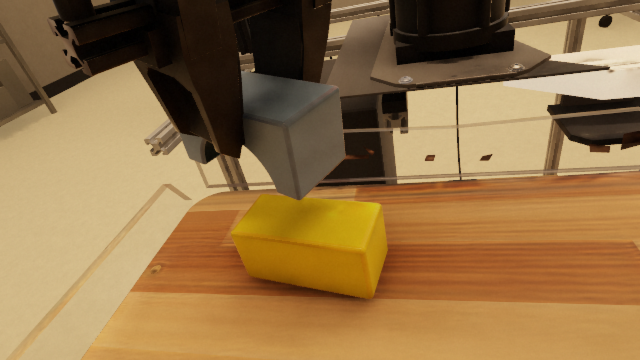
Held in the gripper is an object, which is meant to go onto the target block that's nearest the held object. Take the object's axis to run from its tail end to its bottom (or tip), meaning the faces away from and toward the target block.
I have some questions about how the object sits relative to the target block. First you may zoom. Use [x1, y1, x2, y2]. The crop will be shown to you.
[140, 0, 450, 310]
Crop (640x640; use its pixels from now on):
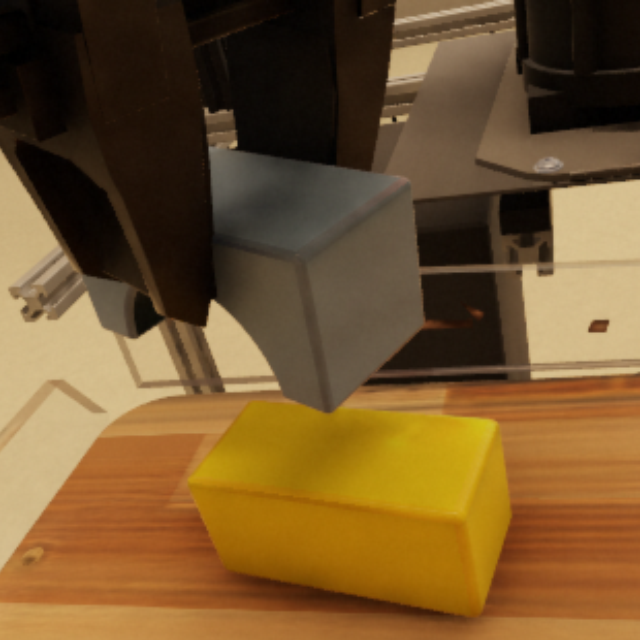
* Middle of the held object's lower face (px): (256, 328)
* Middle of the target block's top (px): (339, 448)
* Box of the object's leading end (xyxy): [100, 264, 427, 419]
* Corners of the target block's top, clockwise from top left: (248, 396), (500, 415), (461, 518), (181, 480)
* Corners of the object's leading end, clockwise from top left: (100, 330), (202, 264), (427, 327), (331, 419)
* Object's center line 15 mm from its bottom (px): (238, 260)
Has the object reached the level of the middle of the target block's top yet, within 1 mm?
No
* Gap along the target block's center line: 27 mm
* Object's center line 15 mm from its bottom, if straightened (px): (233, 259)
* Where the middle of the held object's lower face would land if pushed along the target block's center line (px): (291, 436)
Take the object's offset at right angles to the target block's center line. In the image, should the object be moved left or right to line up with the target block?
Right
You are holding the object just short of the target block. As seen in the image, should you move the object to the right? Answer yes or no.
Yes
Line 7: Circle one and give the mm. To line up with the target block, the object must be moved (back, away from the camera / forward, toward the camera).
Forward, toward the camera, 9 mm
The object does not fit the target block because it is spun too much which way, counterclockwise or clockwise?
clockwise
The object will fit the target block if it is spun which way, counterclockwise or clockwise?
counterclockwise
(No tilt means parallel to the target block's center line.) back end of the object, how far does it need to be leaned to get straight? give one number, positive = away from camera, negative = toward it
+4.0°
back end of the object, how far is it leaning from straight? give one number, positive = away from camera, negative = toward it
-4.0°
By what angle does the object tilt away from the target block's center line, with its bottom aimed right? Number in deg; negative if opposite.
-3.4
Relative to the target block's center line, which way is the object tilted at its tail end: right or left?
Right
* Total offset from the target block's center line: 13 mm
